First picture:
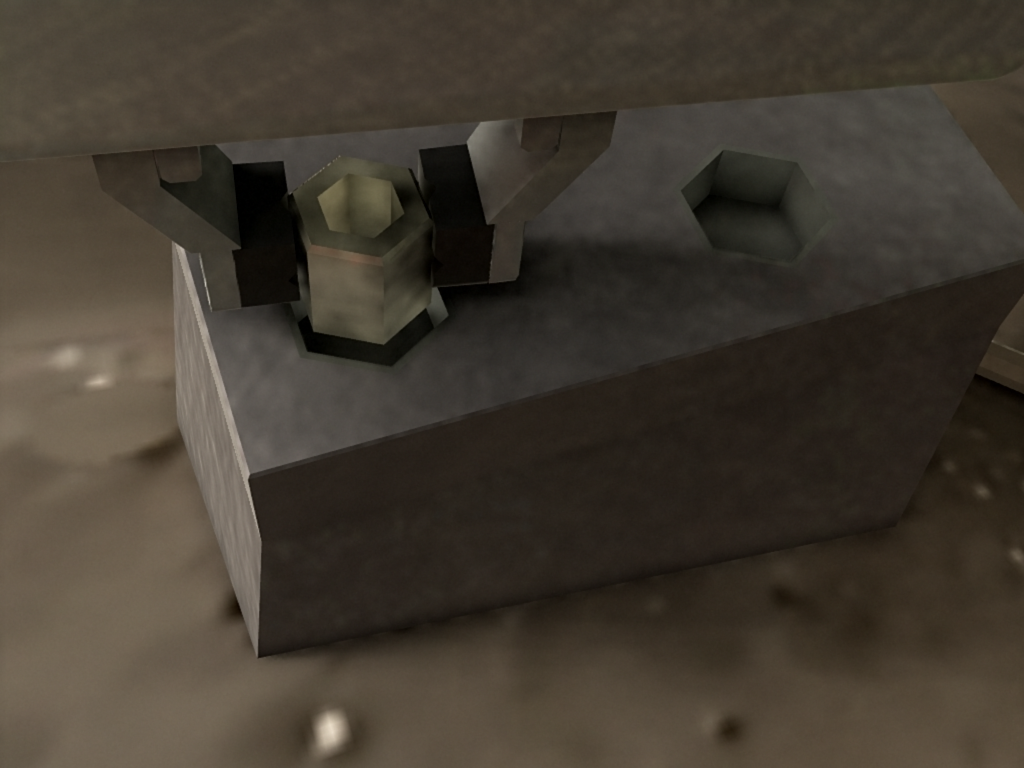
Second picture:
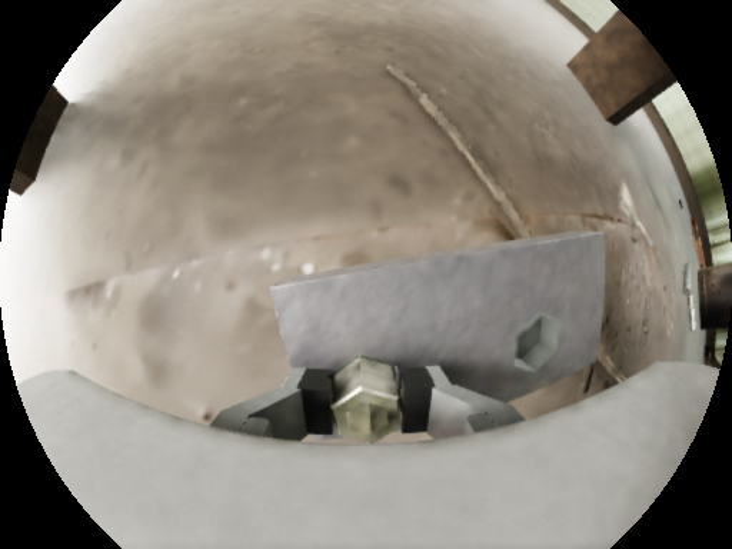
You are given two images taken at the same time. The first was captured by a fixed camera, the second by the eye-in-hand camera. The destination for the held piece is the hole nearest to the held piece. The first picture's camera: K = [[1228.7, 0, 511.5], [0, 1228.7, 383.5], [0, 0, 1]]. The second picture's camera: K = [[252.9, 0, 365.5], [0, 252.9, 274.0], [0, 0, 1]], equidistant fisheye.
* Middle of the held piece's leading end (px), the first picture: (362, 290)
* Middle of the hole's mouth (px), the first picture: (366, 300)
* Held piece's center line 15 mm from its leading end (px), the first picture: (361, 233)
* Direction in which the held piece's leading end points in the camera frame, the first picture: [-0.09, 0.54, 0.83]
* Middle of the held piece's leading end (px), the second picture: (365, 383)
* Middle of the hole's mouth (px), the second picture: (366, 386)
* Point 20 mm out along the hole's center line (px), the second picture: (367, 419)
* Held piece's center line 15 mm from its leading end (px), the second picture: (366, 406)
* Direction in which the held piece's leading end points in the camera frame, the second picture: [-0.02, -0.11, 0.99]
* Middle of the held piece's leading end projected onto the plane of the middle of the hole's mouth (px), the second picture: (365, 382)
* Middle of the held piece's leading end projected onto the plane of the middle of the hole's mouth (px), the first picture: (363, 291)
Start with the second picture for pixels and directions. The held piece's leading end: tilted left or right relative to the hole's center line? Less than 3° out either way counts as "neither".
neither
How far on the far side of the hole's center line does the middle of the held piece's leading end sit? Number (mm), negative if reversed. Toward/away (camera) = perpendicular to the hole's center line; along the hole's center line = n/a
-2
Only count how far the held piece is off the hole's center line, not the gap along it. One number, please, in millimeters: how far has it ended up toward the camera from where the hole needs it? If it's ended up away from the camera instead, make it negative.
+2 mm
